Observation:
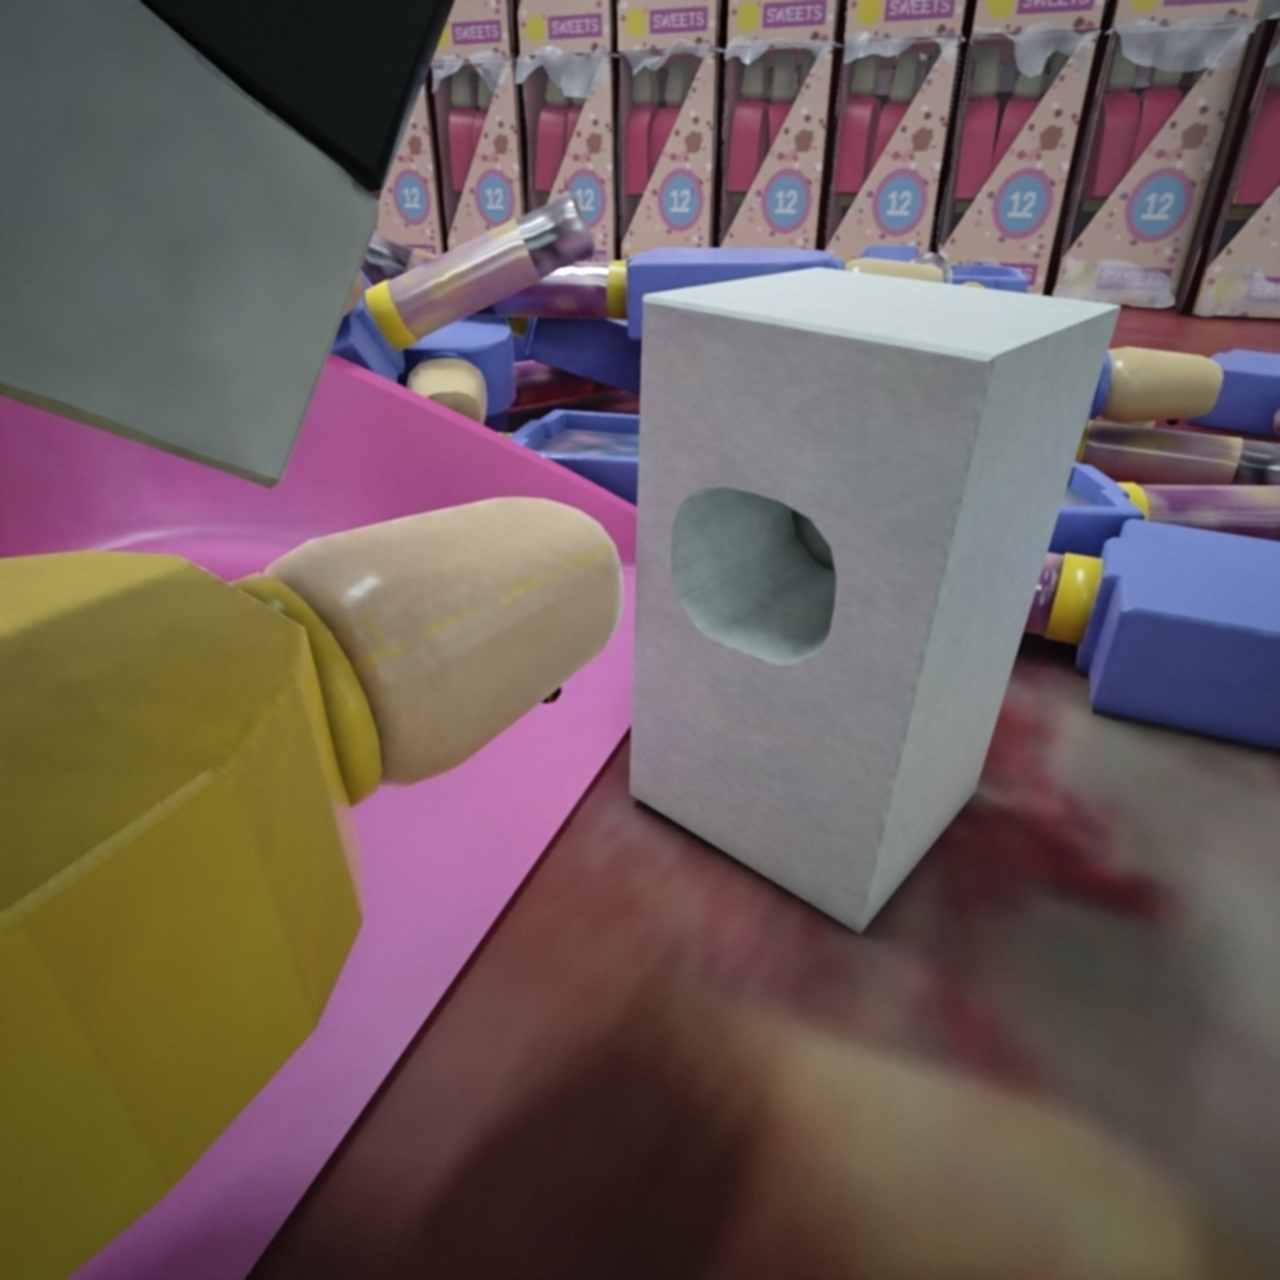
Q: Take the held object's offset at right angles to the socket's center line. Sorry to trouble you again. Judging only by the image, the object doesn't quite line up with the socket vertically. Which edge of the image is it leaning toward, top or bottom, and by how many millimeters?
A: Top, 11.7 mm
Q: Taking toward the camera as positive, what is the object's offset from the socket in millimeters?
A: -1.7 mm
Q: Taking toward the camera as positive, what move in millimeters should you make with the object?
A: 1.7 mm
